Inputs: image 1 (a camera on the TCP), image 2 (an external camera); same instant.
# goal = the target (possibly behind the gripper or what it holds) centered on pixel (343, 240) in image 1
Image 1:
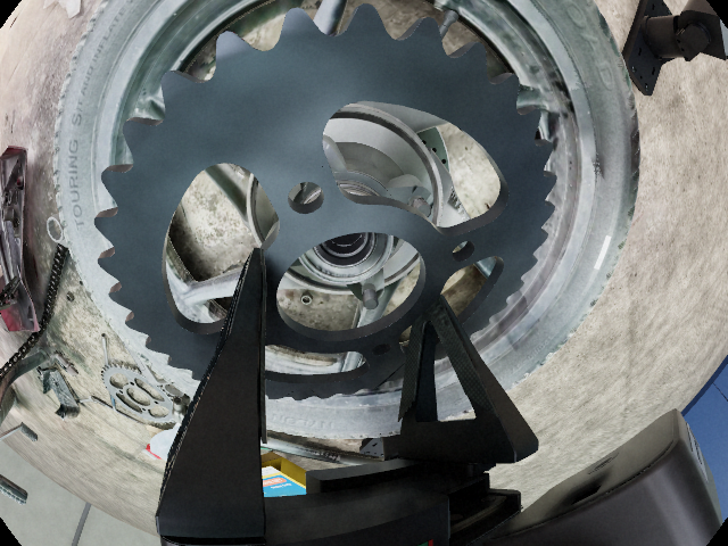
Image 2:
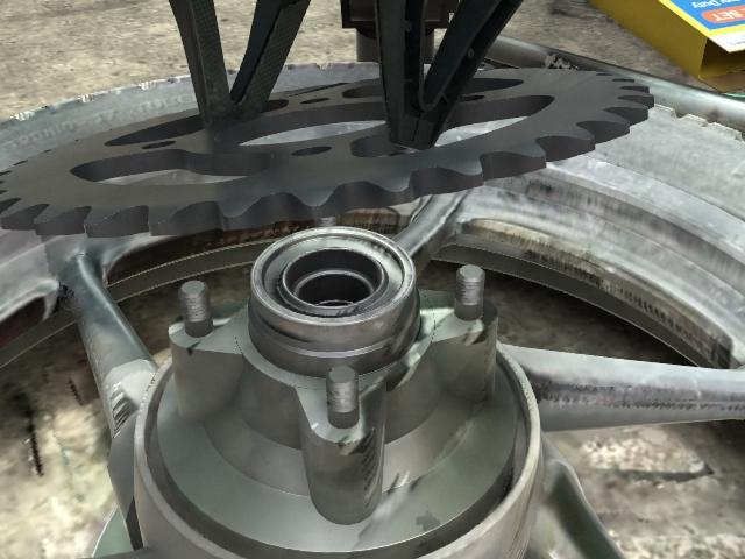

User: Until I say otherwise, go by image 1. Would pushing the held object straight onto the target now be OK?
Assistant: Not yet. Tilt the held object's back end 12° to the left and 15° nearer to the camera, pivoting on its leading end. Shift the held object 0.003 m to the left. Then slide it straight on.
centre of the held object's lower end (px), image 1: [350, 285]
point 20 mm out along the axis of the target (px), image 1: [343, 256]
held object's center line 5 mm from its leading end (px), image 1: [353, 294]
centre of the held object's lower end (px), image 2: [316, 141]
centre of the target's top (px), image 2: [333, 272]
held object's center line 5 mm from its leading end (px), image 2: [313, 125]
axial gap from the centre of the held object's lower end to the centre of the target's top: 0.049 m
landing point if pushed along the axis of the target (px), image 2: [322, 271]
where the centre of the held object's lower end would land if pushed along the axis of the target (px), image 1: [349, 239]
